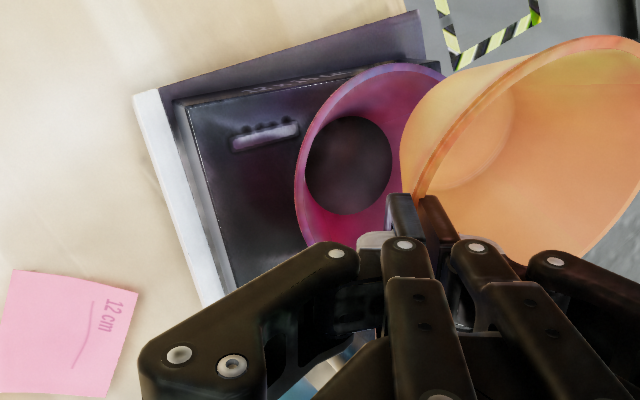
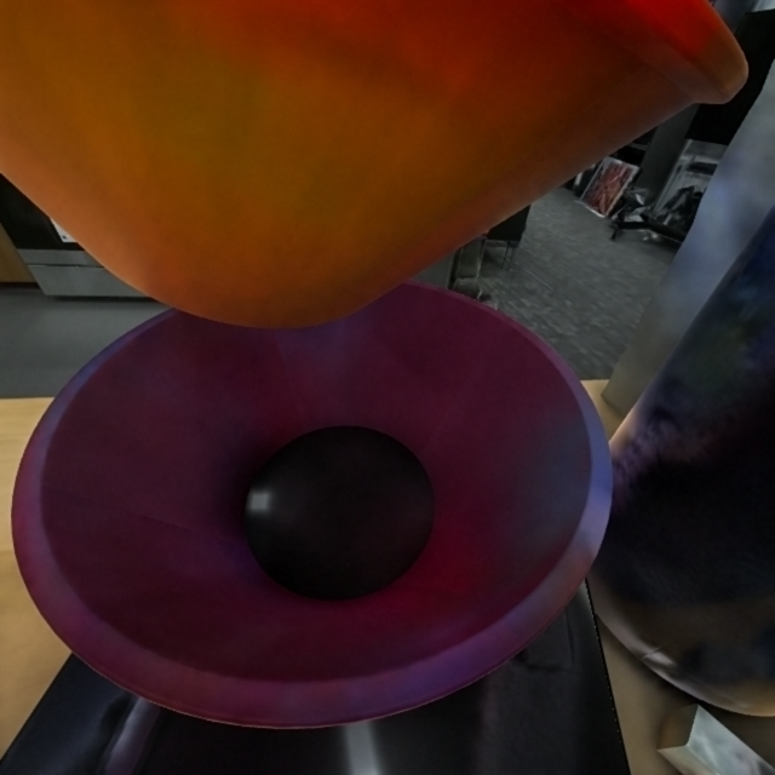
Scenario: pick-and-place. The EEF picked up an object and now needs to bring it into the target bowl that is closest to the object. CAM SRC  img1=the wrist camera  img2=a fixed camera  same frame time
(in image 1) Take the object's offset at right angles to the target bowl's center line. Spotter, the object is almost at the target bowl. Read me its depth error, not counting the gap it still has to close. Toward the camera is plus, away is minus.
-7 mm

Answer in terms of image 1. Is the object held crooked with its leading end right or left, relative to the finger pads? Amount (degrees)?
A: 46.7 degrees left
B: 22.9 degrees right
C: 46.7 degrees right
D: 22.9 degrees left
D
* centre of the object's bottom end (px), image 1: (456, 132)
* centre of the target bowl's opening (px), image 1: (400, 181)
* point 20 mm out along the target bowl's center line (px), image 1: (424, 188)
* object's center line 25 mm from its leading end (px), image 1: (489, 156)
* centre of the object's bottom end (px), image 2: (252, 233)
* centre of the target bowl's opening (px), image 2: (339, 379)
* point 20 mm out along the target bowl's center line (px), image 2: (334, 304)
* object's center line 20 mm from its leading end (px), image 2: (260, 140)
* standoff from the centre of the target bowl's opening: 26 mm
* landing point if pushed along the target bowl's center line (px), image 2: (271, 328)
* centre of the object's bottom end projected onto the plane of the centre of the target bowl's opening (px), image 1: (422, 129)
